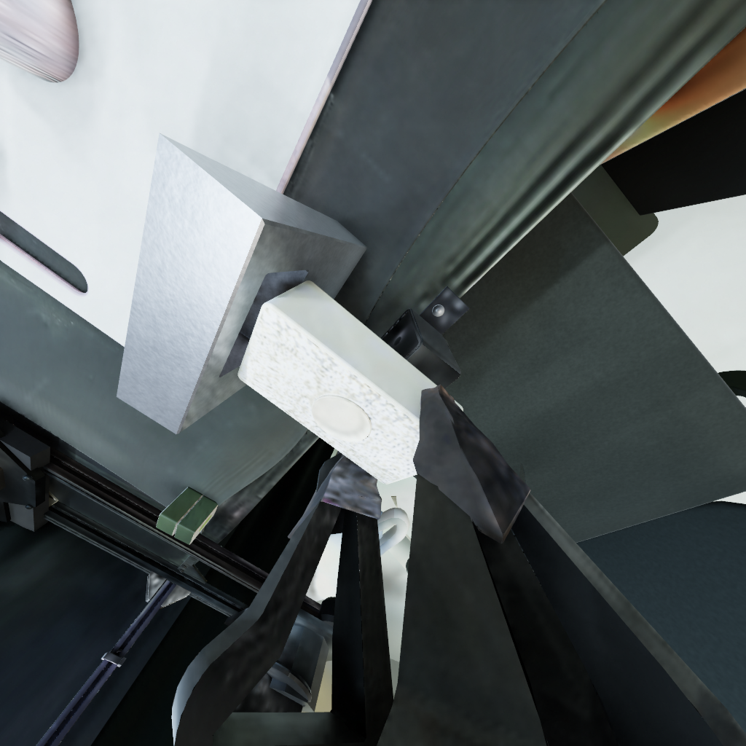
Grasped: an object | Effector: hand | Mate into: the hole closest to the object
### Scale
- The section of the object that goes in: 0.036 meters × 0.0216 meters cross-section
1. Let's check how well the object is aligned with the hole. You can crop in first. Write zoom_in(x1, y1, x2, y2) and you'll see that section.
zoom_in(200, 210, 570, 580)
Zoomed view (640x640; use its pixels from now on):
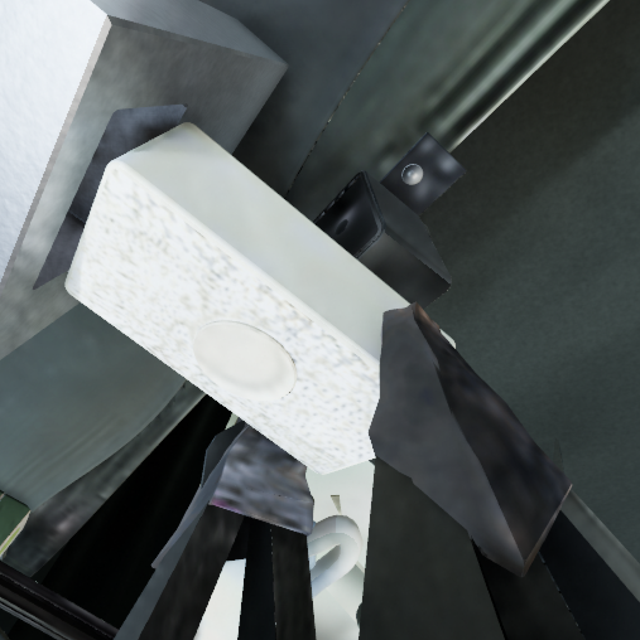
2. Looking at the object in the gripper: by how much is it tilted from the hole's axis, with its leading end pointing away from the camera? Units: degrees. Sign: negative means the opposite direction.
-1
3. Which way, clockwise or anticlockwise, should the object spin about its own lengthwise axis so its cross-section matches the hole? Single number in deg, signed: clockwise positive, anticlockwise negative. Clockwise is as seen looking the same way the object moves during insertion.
13
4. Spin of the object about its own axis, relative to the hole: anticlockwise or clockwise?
Anticlockwise
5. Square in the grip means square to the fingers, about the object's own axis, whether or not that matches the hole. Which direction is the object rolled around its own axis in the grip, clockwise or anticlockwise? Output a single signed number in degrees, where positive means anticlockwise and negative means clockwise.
1
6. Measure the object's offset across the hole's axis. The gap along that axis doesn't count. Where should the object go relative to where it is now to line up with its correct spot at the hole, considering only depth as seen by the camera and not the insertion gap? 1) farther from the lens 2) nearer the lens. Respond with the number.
1
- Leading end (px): [121, 205]
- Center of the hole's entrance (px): [112, 194]
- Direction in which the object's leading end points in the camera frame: [-0.77, -0.61, -0.17]
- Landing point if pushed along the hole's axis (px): [105, 194]
